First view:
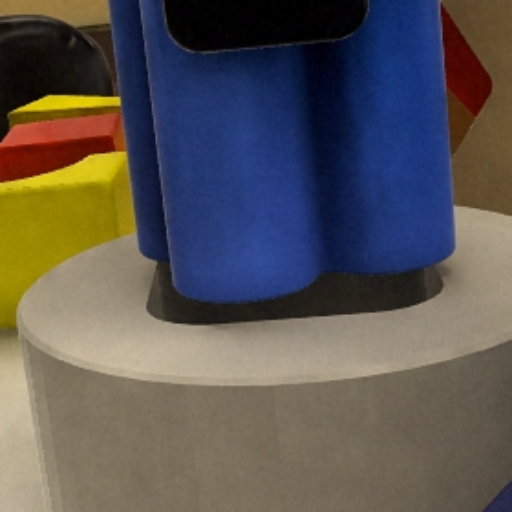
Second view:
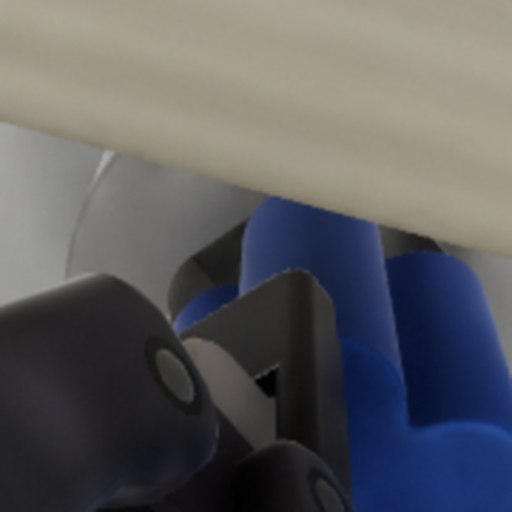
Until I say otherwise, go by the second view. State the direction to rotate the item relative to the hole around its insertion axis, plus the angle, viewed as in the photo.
clockwise, 19°

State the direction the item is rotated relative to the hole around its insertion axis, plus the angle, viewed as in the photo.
counterclockwise, 19°

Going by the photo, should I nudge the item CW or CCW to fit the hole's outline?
Nudge it 19° CW.
